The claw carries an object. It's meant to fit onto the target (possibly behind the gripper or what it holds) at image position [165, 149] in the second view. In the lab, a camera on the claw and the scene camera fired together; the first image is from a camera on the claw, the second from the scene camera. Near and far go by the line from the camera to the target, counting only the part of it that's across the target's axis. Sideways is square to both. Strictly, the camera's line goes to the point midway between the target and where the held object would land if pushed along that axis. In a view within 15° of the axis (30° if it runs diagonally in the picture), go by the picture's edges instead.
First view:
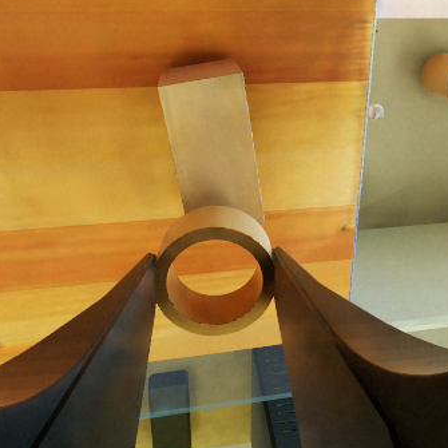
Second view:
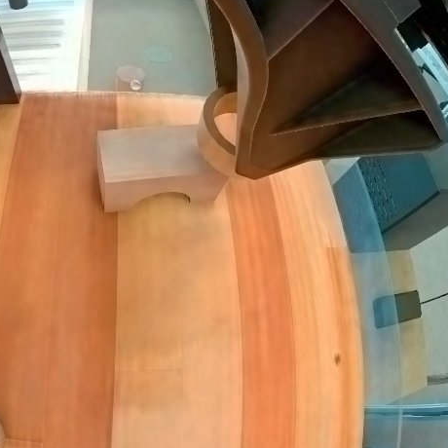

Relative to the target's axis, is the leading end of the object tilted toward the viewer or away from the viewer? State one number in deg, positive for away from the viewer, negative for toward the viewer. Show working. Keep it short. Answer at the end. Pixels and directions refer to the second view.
Leading end at (238, 140)
10 mm back along its center line: (245, 127)
If it were straight, that would be at (246, 125)
The difference has a component of 1.7 px toward the viewer
At about 1.59 px/mm, that's 1.7 / 1.59 = 1.1 mm
Its tail end leans asin(1.1 / 10) = 6° that way, so its leading end points away from the viewer
=> +6

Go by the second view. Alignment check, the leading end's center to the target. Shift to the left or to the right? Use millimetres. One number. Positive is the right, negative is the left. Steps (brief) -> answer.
Leading end at (238, 140), target at (165, 149)
Gap along the axis ≈ 11.7 mm
Pushed straight on, it lands at (230, 155)
Its miss has a component of 62.9 px to the right
Scale that way ≈ 2.14 px/mm
Offset = 62.9 / 2.14 = 29.4 mm
=> -29.4
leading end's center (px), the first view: (215, 257)
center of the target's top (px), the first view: (215, 160)
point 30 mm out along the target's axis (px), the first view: (223, 200)
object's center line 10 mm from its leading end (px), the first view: (215, 274)
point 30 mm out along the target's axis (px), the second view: (177, 103)
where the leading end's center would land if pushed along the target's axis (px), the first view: (213, 238)
